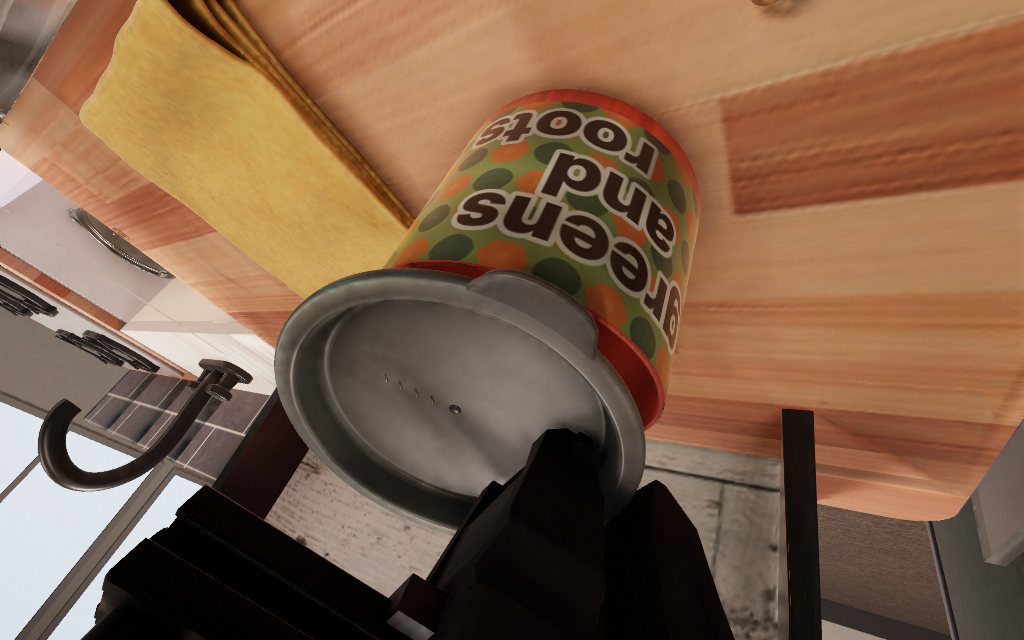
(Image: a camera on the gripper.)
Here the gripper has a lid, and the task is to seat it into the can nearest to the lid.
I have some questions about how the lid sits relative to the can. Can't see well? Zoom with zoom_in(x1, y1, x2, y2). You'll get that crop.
zoom_in(200, 0, 770, 570)
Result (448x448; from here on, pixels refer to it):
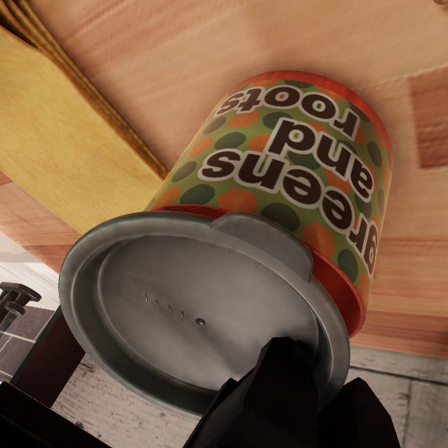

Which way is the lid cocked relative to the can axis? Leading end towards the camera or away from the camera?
away

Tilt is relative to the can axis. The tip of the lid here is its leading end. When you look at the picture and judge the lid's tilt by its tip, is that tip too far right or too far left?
The tip is too far left.

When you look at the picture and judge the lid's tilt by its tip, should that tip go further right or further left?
The tip should go further right.

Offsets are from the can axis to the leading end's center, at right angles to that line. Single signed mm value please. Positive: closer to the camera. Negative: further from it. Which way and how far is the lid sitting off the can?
2.8

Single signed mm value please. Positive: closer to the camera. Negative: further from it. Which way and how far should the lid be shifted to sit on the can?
-2.8
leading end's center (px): [204, 324]
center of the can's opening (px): [239, 290]
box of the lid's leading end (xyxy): [96, 222, 324, 394]
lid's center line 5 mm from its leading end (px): [197, 340]
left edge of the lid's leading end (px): [96, 278]
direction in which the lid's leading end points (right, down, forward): [0.23, -0.57, 0.79]
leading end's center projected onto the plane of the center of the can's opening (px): [225, 279]
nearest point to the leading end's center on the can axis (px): [220, 335]
